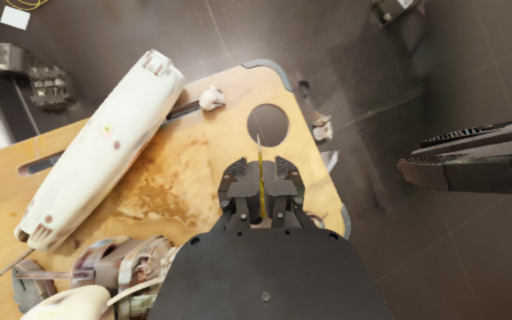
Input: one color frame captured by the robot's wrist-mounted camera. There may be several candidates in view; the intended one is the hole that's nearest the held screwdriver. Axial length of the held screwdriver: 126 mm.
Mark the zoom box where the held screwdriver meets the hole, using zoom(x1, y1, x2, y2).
zoom(210, 150, 310, 250)
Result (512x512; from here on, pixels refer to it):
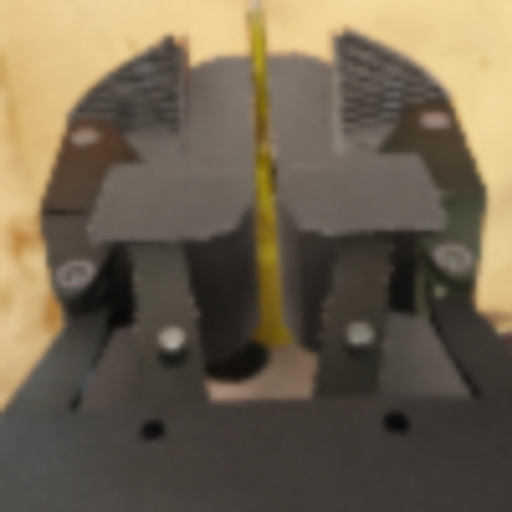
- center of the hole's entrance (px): [232, 356]
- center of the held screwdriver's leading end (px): [274, 326]
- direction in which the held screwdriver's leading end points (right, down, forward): [0.07, 0.91, 0.41]
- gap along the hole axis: 2.2 mm
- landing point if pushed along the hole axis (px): [275, 332]

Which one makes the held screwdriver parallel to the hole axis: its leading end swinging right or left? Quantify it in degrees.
0 deg

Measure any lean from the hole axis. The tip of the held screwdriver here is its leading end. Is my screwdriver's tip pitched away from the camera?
Yes.

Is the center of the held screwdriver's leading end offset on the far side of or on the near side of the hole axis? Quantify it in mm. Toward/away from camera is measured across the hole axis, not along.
Can't tell exactly from this view: probably between 5.0 mm to the far side and 15.0 mm to the far side. A closer look or another angle would help.

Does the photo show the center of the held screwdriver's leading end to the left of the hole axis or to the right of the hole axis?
right

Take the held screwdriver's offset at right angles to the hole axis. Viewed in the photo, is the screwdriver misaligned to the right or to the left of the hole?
Right
